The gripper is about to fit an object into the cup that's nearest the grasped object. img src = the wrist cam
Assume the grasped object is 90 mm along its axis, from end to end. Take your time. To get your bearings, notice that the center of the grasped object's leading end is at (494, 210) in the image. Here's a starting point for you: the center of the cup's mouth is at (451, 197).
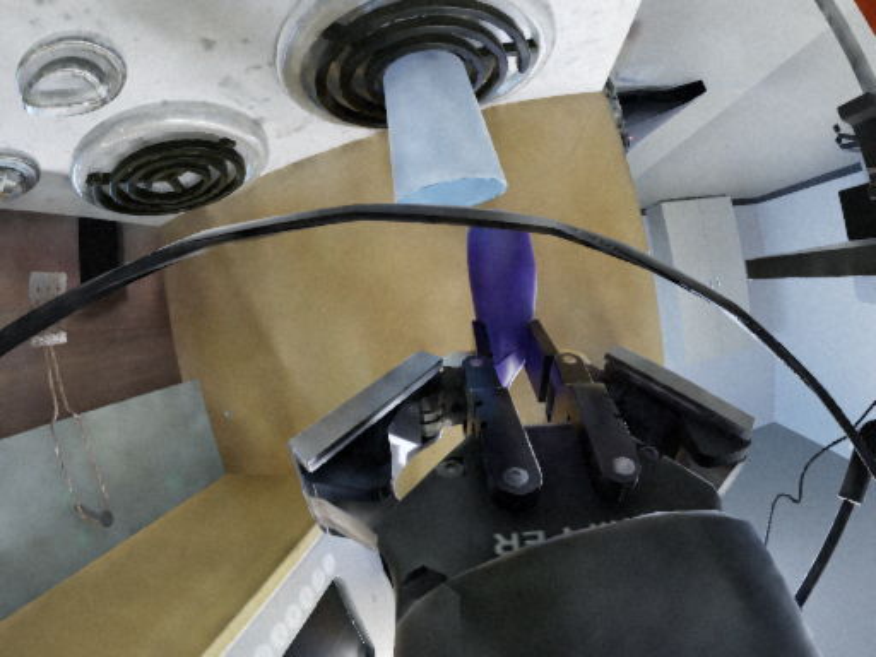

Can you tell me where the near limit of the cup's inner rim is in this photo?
(444, 182)
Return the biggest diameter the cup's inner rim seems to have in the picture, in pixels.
109 px
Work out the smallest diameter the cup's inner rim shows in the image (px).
29 px
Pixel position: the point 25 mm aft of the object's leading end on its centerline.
(500, 262)
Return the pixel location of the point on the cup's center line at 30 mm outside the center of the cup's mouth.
(465, 265)
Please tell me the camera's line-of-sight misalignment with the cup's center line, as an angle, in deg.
74°
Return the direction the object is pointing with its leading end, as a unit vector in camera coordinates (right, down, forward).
[-0.07, -1.00, -0.02]
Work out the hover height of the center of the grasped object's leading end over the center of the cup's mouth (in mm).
5.2 mm
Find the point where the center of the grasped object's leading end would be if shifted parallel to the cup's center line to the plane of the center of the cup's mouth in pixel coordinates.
(492, 199)
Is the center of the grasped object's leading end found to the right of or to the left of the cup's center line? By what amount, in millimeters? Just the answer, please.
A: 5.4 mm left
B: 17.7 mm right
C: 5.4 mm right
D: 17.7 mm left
B
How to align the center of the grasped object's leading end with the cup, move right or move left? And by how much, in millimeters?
Left, 17.7 mm
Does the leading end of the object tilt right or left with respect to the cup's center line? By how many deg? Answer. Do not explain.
Right, 6°
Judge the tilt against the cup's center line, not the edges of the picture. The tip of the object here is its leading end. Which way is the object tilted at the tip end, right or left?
Right
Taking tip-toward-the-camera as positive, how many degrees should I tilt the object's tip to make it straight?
4 degrees
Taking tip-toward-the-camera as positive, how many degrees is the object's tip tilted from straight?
-4 degrees
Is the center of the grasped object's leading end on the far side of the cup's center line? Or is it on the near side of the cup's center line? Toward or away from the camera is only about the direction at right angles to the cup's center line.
Far side
